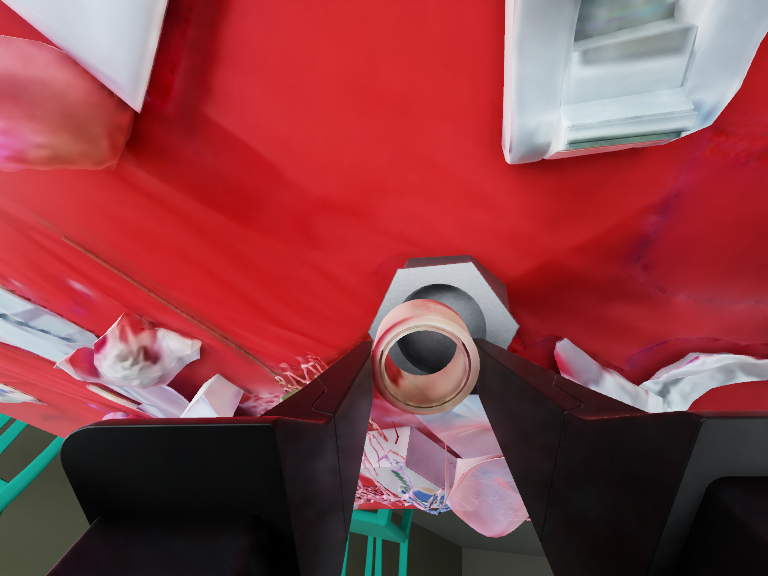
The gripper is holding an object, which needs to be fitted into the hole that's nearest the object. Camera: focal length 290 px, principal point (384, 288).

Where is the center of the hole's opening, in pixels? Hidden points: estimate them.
(438, 329)
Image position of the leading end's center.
(421, 343)
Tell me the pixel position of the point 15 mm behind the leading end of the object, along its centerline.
(424, 363)
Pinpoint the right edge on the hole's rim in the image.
(487, 330)
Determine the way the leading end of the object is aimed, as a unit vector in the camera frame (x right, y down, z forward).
[0.07, -0.27, 0.96]
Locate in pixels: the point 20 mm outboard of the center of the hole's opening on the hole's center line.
(435, 336)
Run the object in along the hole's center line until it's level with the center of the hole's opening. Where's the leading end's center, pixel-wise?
(424, 340)
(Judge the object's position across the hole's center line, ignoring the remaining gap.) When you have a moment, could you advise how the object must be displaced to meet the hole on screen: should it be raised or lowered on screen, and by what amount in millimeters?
Raised, 5 mm
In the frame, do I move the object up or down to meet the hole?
up
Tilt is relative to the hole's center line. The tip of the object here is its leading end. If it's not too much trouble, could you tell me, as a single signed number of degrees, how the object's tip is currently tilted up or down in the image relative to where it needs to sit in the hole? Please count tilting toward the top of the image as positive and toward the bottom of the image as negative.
+16.3°
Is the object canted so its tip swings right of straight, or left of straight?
Left
